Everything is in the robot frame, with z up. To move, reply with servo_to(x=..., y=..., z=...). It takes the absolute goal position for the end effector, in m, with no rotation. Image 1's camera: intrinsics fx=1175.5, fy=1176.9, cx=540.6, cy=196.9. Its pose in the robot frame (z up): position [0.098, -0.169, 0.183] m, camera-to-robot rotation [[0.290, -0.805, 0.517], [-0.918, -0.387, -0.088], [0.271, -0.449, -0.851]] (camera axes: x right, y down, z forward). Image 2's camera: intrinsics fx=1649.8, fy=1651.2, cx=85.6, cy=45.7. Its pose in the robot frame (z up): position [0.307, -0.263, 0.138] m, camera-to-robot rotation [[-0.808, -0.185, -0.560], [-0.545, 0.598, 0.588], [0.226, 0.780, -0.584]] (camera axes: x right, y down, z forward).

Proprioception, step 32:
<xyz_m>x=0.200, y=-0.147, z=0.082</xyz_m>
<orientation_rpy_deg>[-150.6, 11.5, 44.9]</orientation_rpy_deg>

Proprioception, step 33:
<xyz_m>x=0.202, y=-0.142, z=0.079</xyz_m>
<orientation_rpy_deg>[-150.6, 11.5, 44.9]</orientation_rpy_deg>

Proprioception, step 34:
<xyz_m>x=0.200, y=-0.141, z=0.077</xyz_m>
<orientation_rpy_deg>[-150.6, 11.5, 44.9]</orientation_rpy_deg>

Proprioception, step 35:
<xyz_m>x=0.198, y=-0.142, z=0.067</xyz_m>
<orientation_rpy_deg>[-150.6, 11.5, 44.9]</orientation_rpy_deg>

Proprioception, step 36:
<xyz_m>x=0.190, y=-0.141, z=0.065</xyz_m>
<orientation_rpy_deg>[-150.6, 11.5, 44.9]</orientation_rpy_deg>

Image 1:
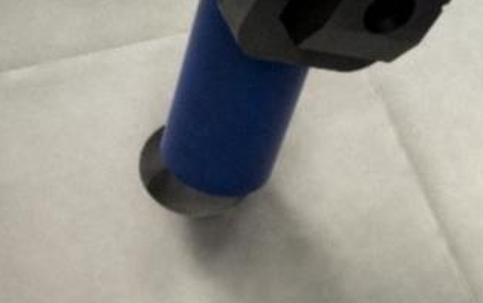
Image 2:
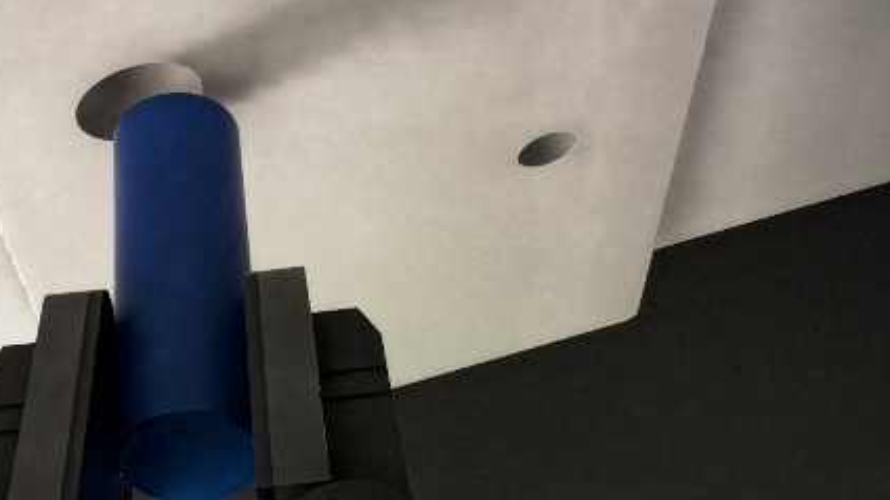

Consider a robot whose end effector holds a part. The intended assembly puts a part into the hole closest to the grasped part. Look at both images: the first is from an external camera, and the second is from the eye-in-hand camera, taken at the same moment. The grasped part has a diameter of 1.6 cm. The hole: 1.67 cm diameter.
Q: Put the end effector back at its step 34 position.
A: servo_to(x=0.200, y=-0.141, z=0.077)

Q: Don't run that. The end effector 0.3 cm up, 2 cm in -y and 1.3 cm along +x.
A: servo_to(x=0.203, y=-0.161, z=0.068)

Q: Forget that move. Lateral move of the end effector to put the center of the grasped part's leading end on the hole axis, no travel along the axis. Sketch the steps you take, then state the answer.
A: Now at x=0.190, y=-0.141, z=0.065
Move by x=0.001, y=0.003, z=0.000
x: 0.190 + 0.001 = 0.191
y: -0.141 + 0.003 = -0.138
z: 0.065 + 0.000 = 0.065
=> servo_to(x=0.191, y=-0.138, z=0.065)
